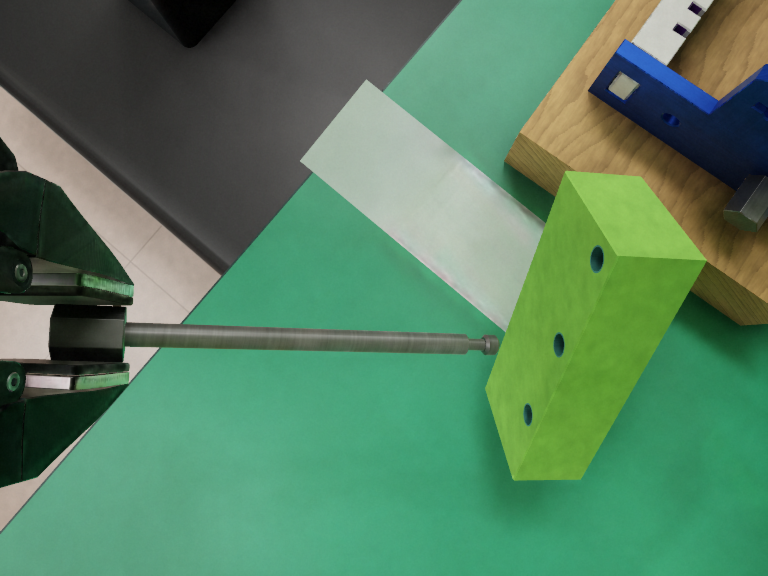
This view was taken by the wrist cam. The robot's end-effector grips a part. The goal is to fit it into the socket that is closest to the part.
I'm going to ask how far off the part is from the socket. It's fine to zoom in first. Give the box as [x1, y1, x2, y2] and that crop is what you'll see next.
[400, 230, 620, 450]
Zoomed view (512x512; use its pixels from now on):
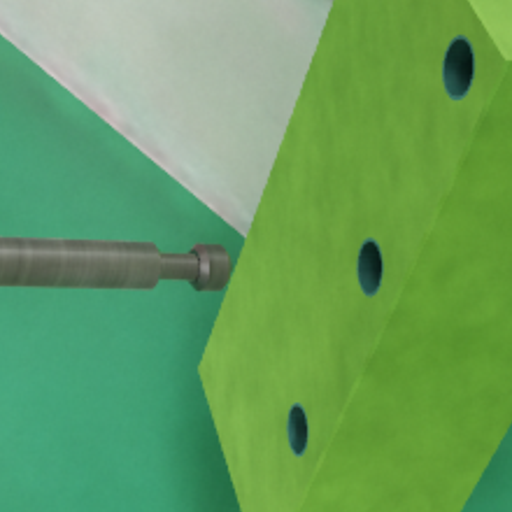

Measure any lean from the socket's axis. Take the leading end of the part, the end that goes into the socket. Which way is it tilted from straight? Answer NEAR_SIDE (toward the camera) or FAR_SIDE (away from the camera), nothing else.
FAR_SIDE

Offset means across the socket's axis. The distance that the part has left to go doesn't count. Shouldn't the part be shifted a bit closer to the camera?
Yes

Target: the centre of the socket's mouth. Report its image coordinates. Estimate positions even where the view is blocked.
[369, 267]

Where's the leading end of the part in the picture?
[223, 267]

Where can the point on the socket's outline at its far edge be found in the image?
[358, 266]

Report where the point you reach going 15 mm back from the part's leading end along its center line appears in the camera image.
[114, 264]

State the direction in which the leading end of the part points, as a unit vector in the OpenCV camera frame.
[0.95, 0.05, 0.32]

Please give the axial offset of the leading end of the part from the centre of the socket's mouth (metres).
0.0190

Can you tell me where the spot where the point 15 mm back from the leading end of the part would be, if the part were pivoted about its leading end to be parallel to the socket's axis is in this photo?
[108, 265]

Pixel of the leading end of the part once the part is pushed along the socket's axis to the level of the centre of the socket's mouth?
[364, 271]

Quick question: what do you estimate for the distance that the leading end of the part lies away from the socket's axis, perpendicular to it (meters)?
0.0016
